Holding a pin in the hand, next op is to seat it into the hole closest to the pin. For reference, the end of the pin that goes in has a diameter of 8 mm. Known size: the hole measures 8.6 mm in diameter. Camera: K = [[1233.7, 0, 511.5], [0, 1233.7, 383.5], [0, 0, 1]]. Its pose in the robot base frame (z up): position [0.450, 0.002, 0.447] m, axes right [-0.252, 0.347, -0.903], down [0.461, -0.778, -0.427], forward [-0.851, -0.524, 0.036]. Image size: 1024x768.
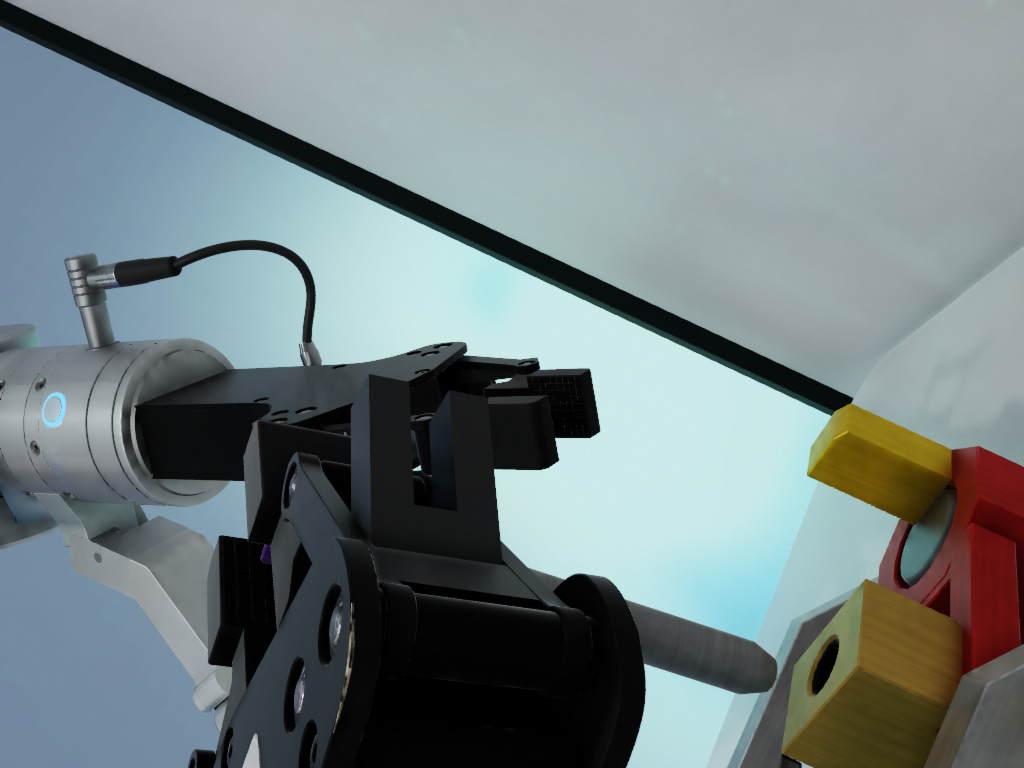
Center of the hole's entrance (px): [823, 666]
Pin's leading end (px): [770, 675]
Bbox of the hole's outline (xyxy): [809, 639, 837, 693]
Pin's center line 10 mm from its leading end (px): [708, 655]
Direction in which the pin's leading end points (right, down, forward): [0.94, 0.33, 0.13]
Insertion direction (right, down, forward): [0.90, 0.43, -0.04]
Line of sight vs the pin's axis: 67.2°
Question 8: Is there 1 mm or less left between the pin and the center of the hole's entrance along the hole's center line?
No
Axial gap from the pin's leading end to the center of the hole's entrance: 8 mm
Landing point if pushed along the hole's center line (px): [819, 699]
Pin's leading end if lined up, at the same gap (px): [775, 643]
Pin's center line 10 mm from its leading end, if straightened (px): [708, 646]
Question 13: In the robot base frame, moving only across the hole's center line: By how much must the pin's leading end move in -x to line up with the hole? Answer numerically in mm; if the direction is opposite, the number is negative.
7
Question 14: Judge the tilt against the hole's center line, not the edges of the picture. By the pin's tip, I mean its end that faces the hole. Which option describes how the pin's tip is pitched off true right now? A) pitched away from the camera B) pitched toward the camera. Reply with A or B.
A
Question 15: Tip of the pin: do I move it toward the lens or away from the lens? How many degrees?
Toward the lens, 9.1°
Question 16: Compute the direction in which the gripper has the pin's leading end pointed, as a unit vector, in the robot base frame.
[-0.20, 0.00, -0.98]
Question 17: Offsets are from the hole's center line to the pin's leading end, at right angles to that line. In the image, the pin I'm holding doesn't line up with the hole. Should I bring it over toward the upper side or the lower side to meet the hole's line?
upper
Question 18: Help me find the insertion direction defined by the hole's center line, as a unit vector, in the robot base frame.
[0.00, 0.00, -1.00]
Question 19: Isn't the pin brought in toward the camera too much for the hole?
Yes
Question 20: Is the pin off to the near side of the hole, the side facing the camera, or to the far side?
near
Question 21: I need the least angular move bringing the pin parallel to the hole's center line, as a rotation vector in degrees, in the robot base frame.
[0, -11, 0]
